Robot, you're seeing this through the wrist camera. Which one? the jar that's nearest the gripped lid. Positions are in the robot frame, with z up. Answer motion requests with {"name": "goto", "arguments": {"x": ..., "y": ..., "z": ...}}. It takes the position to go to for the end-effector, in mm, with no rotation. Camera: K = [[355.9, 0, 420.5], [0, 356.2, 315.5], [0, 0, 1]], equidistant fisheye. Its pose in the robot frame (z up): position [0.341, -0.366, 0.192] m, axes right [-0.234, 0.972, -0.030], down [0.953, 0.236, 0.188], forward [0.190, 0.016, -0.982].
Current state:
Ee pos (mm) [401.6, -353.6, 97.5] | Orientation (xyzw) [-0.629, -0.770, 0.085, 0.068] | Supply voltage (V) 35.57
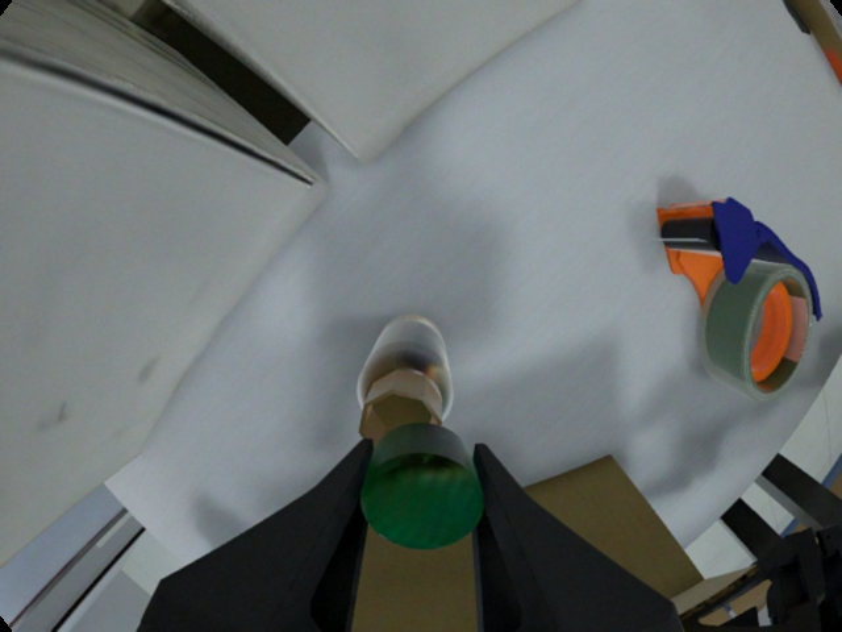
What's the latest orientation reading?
[-0.629, -0.770, 0.085, 0.068]

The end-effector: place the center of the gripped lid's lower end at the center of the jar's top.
{"name": "goto", "arguments": {"x": 393.0, "y": -363.1, "z": 90.9}}

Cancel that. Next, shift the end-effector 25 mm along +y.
{"name": "goto", "arguments": {"x": 401.6, "y": -328.6, "z": 97.5}}
